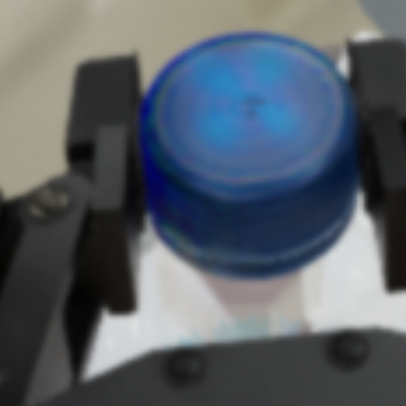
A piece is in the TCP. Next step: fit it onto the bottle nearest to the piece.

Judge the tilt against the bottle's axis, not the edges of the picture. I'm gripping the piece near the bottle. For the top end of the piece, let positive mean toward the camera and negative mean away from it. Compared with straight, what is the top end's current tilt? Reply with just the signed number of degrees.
-7

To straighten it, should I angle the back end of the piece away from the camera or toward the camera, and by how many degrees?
Toward the camera, 7 degrees

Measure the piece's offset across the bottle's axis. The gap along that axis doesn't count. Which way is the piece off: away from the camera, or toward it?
away

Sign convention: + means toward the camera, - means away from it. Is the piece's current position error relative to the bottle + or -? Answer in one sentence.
The error is -.

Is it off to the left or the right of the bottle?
right

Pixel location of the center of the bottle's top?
(240, 233)

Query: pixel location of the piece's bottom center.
(252, 187)

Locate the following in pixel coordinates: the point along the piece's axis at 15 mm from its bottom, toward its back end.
(248, 116)

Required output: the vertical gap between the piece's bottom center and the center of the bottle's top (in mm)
9.3 mm

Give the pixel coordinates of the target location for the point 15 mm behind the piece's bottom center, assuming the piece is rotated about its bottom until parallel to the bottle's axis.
(250, 127)

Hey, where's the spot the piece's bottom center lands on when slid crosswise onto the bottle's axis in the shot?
(238, 199)

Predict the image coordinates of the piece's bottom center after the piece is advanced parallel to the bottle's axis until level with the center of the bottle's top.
(253, 221)

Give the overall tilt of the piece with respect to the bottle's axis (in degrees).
7 degrees
